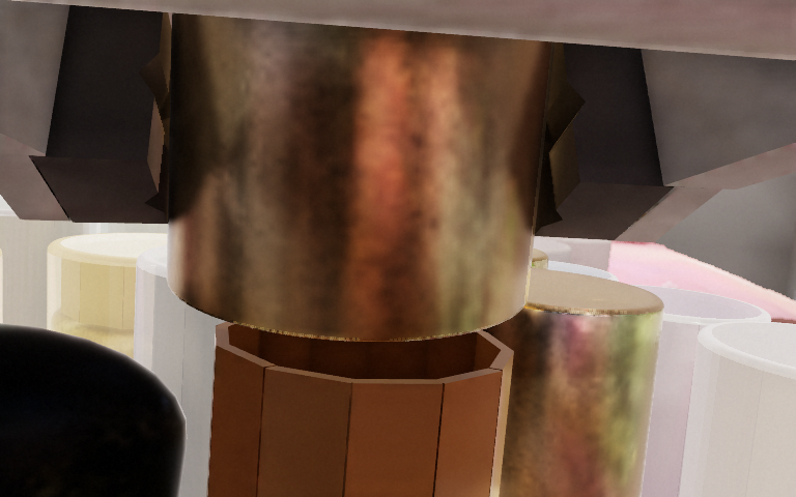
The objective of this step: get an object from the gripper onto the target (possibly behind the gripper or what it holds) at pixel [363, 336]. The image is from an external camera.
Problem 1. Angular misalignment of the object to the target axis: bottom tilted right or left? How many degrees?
0°
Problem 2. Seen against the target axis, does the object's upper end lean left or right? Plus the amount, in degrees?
0°
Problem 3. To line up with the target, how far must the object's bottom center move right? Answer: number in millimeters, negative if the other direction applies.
2
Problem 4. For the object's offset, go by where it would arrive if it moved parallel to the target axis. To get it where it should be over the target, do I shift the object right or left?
right
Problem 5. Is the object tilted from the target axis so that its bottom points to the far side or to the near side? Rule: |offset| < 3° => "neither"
far side
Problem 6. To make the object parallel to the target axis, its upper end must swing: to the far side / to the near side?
far side
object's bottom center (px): [350, 279]
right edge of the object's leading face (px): [524, 290]
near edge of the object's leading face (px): [343, 342]
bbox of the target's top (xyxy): [214, 305, 511, 382]
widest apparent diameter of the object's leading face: 360 px
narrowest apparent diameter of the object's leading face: 102 px
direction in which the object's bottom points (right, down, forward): [-0.07, 0.97, 0.24]
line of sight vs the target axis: 76°
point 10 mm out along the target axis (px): [370, 251]
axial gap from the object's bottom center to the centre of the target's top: 7 mm
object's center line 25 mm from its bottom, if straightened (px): [365, 55]
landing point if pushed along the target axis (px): [346, 335]
